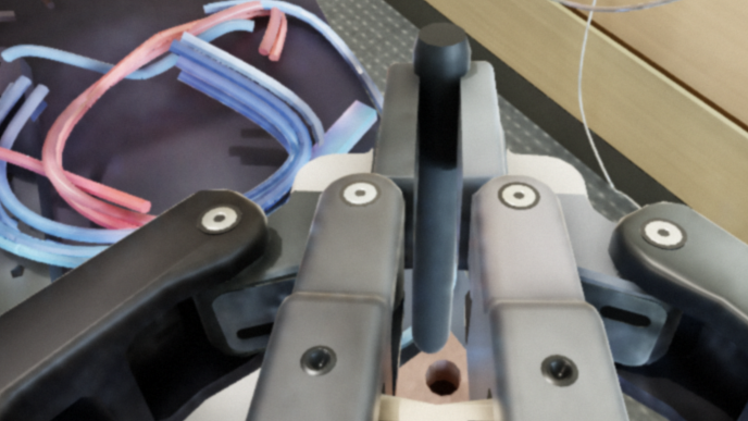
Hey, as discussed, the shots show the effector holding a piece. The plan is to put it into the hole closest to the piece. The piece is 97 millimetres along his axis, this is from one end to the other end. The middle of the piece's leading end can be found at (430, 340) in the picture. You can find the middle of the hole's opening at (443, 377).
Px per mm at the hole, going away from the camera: 3.1
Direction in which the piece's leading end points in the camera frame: [0.00, 0.74, 0.68]
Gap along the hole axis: 30 mm
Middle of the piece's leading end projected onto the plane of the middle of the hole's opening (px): (430, 370)
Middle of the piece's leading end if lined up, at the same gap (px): (444, 348)
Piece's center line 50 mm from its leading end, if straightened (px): (429, 267)

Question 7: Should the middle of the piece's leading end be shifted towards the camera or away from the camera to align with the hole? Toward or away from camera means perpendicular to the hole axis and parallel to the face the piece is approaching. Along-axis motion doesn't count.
Towards

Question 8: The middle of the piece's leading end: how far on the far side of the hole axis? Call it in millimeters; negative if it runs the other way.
2

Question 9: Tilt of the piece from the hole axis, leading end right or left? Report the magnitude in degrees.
Left, 1°

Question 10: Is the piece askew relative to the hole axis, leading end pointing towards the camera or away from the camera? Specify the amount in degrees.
Towards, 16°

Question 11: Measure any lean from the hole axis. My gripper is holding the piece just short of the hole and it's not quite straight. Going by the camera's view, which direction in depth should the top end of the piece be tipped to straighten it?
Toward the camera
